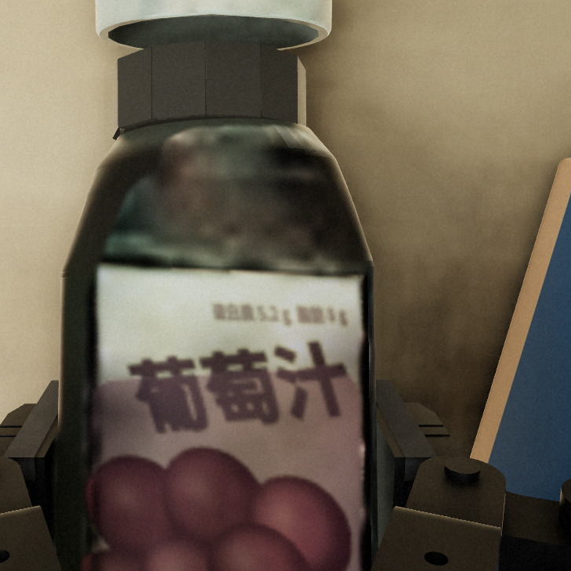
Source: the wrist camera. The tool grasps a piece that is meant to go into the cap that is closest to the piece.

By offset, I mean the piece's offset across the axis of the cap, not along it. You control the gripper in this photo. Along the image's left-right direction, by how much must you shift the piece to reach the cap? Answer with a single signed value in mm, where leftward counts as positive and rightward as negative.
-1 mm
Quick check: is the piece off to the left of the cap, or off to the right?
It's off to the left.
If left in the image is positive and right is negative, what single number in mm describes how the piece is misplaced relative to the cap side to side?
+1 mm
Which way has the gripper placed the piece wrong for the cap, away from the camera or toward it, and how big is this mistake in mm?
Away from the camera, 6 mm.
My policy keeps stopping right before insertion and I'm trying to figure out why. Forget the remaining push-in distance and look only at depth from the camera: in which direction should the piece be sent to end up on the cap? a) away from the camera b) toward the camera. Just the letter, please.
b
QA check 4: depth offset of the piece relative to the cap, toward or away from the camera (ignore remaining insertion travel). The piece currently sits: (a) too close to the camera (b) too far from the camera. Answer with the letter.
b
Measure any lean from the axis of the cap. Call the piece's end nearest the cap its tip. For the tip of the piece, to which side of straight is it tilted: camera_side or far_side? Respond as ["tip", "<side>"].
["tip", "far_side"]
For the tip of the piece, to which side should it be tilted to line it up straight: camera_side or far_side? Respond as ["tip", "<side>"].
["tip", "camera_side"]
